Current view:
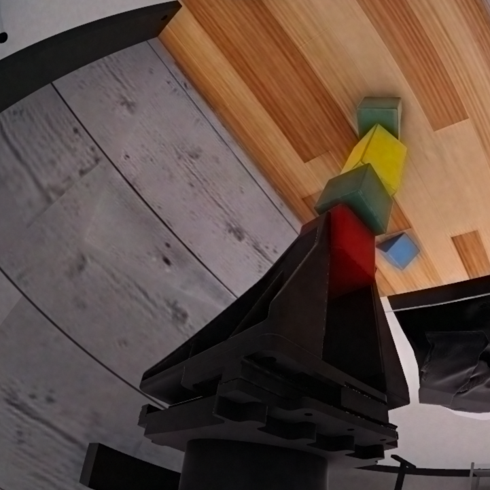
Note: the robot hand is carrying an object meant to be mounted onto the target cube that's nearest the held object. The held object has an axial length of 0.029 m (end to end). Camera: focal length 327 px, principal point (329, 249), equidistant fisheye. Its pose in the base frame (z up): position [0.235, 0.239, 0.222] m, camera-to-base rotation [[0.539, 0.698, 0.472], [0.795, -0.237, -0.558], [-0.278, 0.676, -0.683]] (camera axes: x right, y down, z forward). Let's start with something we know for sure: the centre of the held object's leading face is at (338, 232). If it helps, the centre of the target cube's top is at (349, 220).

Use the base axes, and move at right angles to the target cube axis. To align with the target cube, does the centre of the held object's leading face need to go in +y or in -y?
+y
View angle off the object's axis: 43°
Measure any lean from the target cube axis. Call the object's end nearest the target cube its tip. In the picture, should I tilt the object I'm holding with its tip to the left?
No
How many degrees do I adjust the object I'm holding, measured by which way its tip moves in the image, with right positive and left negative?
10°
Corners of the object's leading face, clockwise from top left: (298, 226), (343, 201), (377, 238), (334, 258)
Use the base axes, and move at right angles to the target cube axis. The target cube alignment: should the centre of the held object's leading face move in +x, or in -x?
-x
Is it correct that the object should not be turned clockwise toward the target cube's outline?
No
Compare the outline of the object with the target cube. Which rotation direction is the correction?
Clockwise
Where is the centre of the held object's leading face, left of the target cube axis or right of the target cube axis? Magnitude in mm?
3 mm left
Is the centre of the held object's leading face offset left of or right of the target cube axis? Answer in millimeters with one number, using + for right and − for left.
-3
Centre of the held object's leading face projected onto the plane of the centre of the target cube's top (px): (340, 226)
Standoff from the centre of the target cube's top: 5 mm
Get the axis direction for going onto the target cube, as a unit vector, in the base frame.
[0.00, 0.00, -1.00]
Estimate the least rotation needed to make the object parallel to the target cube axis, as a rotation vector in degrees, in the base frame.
[8, -7, 0]
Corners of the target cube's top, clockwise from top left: (312, 208), (359, 189), (387, 234), (341, 247)
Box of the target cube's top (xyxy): [312, 189, 387, 247]
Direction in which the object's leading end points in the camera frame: [0.10, -0.72, 0.69]
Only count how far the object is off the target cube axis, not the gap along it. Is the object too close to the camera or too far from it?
Too far
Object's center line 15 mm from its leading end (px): (335, 253)
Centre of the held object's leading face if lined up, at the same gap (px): (347, 226)
